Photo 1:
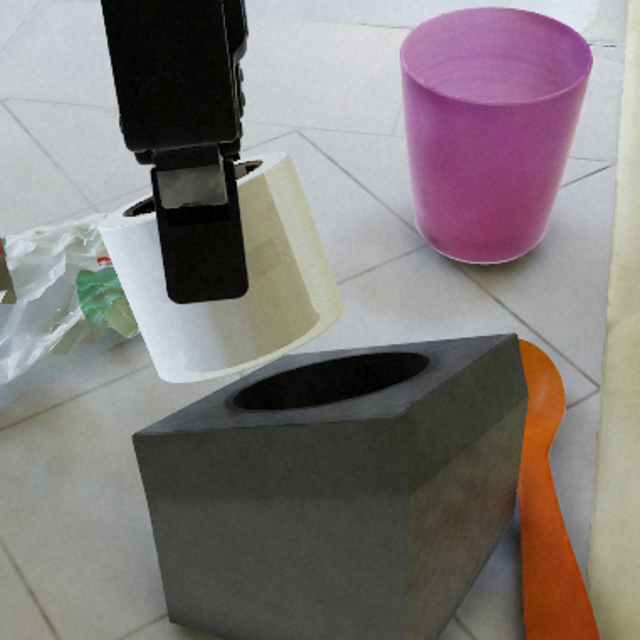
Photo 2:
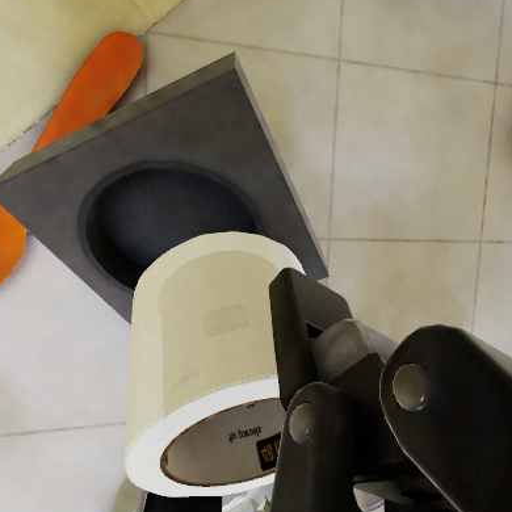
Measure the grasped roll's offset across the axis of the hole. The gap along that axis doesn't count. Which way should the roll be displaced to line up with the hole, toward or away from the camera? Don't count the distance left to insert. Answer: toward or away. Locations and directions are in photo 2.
toward

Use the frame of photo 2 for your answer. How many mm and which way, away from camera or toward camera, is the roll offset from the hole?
8.3 mm away from the camera.

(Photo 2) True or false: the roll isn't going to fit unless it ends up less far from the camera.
True

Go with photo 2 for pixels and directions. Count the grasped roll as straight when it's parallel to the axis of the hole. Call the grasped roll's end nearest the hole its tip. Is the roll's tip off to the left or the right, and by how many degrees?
The left, 10°

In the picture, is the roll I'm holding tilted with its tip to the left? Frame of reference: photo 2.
Yes

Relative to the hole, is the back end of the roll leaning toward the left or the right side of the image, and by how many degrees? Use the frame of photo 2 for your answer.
Toward the right side, 10 degrees

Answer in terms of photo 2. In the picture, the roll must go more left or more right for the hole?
More left

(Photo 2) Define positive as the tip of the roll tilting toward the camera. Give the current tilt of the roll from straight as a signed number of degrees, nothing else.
-2

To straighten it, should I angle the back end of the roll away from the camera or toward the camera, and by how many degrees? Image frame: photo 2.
Away from the camera, 2 degrees
